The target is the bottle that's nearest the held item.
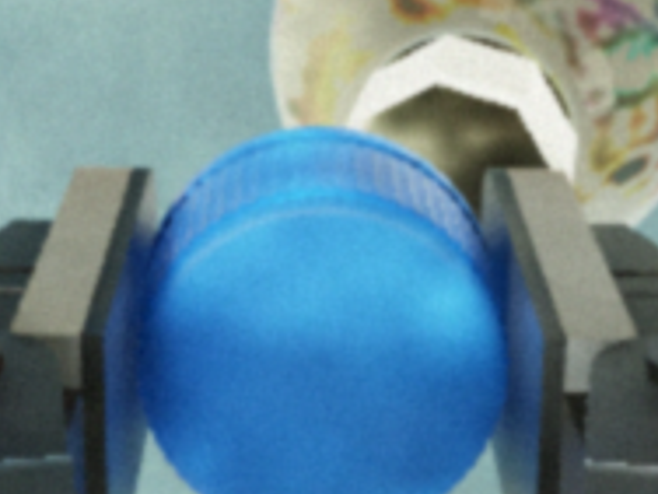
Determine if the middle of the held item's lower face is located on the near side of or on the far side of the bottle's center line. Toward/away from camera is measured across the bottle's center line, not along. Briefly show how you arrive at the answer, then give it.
Leading end at [318, 292], bottle at [447, 187]
Gap along the axis ≈ 28.8 mm
Pushed straight on, it lands at [366, 186]
Its miss has a component of 28.5 px to the far side
Scale that way ≈ 9.08 px/mm
Offset = 28.5 / 9.08 = 3.1 mm
Answer: far side
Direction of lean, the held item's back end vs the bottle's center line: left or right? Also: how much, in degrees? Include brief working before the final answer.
Leading end at [318, 292]
10 mm back along its center line: [321, 335]
If it were straight, that would be at [297, 338]
The difference has a component of 20.7 px right
At about 12.12 px/mm, that's 20.7 / 12.12 = 1.7 mm
Its back end leans asin(1.7 / 10) = 10° that way, so its leading end points left
Answer: 10° right
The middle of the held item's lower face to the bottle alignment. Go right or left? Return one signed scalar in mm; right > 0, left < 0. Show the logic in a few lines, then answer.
Leading end at [318, 292], bottle at [447, 187]
Gap along the axis ≈ 28.8 mm
Pushed straight on, it lands at [366, 186]
Its miss has a component of 76.2 px left
Scale that way ≈ 9.7 px/mm
Offset = 76.2 / 9.7 = 7.9 mm
Answer: 7.9
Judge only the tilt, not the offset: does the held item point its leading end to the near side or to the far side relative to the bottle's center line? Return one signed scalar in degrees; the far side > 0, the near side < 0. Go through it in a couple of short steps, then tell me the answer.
Leading end at [318, 292]
10 mm back along its center line: [321, 335]
If it were straight, that would be at [297, 338]
The difference has a component of 10.0 px to the near side
At about 11.03 px/mm, that's 10.0 / 11.03 = 0.9 mm
Its back end leans asin(0.9 / 10) = 5° that way, so its leading end points to the far side
Answer: 5
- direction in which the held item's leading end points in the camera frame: [0.00, -0.20, 0.98]
